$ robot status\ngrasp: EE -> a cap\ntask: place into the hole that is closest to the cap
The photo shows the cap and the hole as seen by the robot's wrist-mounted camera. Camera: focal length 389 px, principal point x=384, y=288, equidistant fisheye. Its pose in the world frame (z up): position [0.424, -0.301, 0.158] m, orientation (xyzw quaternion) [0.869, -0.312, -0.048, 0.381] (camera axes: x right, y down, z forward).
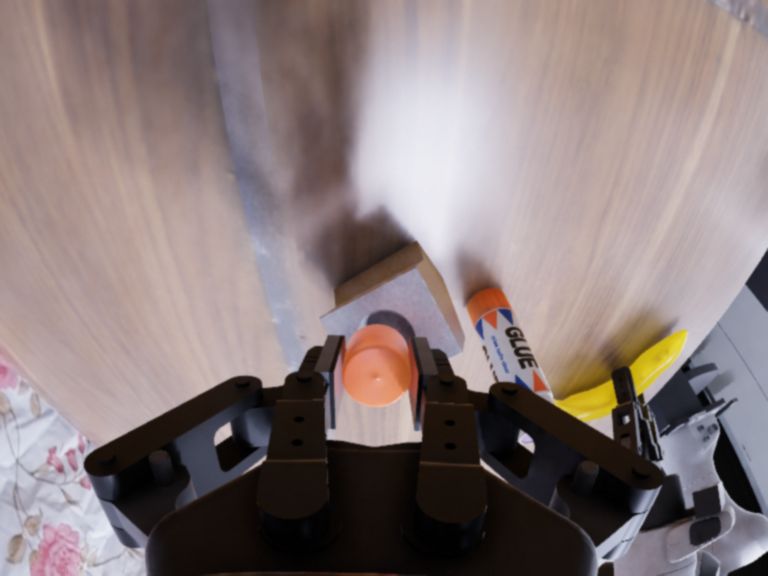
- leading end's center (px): x=377, y=354
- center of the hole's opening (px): x=385, y=338
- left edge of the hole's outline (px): x=357, y=336
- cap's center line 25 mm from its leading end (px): x=376, y=378
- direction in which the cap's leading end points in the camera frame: [0.00, -0.20, 0.98]
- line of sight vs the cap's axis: 22 degrees
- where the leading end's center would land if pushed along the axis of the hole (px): x=385, y=342
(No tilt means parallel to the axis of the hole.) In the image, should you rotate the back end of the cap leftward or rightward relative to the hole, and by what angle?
Leftward, 15°
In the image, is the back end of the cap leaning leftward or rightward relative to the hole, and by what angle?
Rightward, 15°
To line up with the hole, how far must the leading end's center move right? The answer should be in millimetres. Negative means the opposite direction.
0
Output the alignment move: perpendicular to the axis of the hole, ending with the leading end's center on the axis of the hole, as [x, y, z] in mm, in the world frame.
[1.3, 1.2, -1.0]
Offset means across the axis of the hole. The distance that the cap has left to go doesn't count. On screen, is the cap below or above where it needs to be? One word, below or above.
below
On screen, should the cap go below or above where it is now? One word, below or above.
above
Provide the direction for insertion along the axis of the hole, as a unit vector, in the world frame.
[0.00, -0.64, -0.77]
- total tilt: 15 degrees
